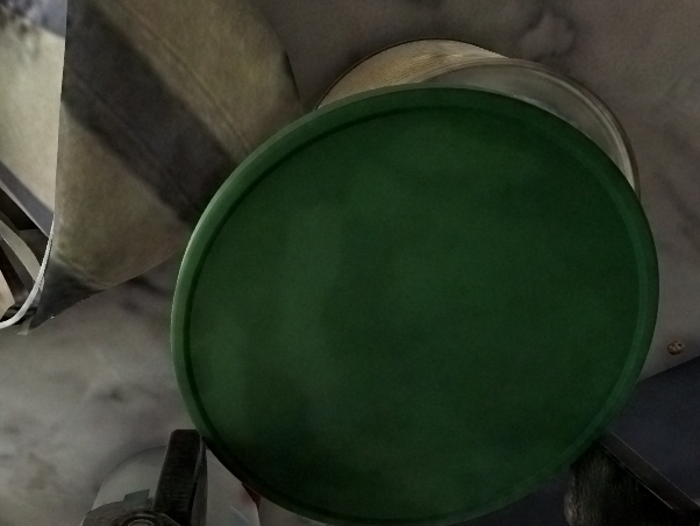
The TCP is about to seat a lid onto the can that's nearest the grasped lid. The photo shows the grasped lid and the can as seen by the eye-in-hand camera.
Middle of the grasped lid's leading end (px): (406, 331)
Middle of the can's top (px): (472, 240)
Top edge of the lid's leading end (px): (432, 81)
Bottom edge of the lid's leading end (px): (386, 512)
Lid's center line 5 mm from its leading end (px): (410, 342)
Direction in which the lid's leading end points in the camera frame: [-0.02, -0.49, 0.87]
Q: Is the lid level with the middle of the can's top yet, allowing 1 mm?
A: No
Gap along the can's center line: 50 mm
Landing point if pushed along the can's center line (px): (367, 244)
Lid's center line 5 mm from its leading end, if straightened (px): (411, 342)
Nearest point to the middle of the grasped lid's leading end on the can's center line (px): (542, 325)
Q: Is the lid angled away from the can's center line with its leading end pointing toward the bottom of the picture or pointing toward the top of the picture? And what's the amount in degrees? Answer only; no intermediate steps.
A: Down, 1°
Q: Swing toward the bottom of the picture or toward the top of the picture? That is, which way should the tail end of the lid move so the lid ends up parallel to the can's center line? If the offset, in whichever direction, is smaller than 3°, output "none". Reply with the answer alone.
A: none
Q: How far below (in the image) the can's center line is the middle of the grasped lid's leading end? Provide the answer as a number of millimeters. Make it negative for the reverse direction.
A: 1
